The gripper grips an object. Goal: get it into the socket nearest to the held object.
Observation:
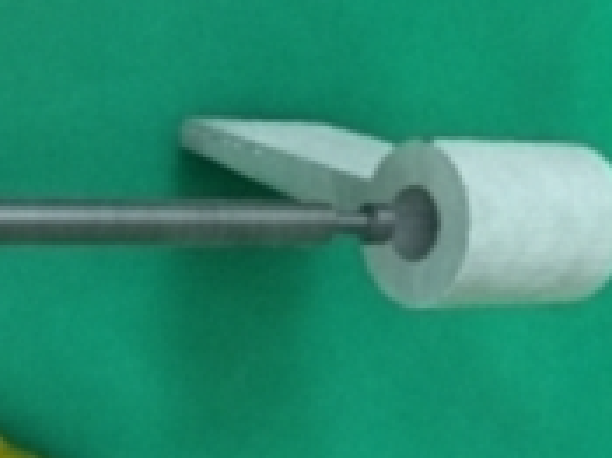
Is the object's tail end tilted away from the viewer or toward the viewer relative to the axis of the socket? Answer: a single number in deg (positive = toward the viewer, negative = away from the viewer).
-7.1
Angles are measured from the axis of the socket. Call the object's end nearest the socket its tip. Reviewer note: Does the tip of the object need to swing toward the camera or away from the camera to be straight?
The tip needs to swing 7.1° away from the camera.
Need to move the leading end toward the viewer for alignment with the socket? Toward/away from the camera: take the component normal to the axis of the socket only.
No
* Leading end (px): (387, 223)
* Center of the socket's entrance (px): (413, 223)
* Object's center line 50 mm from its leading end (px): (58, 222)
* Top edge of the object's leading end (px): (387, 202)
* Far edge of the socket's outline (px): (387, 223)
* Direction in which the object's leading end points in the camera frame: [0.89, -0.05, 0.45]
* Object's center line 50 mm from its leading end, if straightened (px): (79, 224)
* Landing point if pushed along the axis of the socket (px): (421, 223)
